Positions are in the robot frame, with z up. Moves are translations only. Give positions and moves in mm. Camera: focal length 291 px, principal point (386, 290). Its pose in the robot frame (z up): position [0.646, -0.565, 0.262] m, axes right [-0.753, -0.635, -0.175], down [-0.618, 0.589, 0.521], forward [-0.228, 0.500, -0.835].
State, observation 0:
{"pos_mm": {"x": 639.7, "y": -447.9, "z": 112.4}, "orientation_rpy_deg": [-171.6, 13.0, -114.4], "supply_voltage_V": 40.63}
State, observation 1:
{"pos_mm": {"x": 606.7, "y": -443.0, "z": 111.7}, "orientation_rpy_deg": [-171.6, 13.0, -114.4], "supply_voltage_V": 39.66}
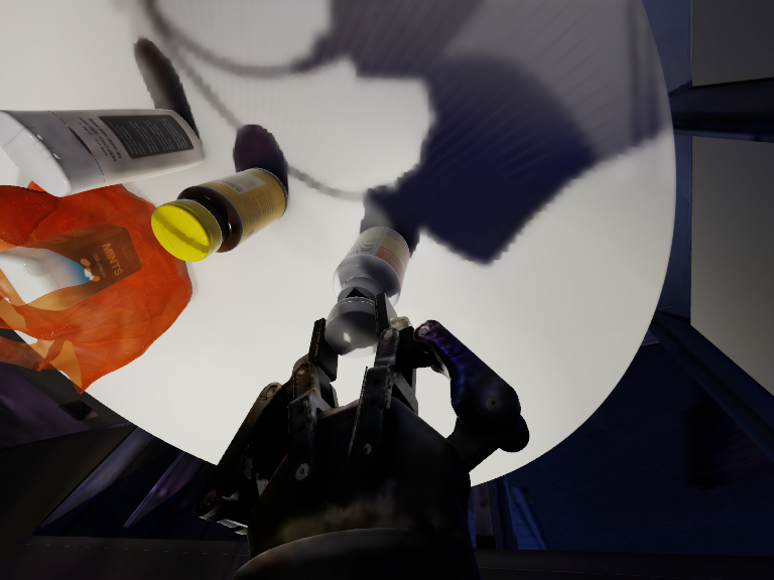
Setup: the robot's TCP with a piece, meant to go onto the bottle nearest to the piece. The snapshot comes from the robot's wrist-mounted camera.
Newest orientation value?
[-171.6, 13.0, -114.4]
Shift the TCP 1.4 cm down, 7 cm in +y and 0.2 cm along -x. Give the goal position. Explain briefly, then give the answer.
Now at {"x": 606.7, "y": -443.0, "z": 111.7}
Move by {"x": -2.0, "y": 70.0, "z": -14.0}
x: 606.7 - 2.0 = 604.7
y: -443.0 + 70.0 = -373.0
z: 111.7 - 14.0 = 97.7
Final answer: {"x": 604.7, "y": -373.0, "z": 97.7}
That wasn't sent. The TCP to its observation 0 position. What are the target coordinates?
{"x": 639.7, "y": -447.9, "z": 112.4}
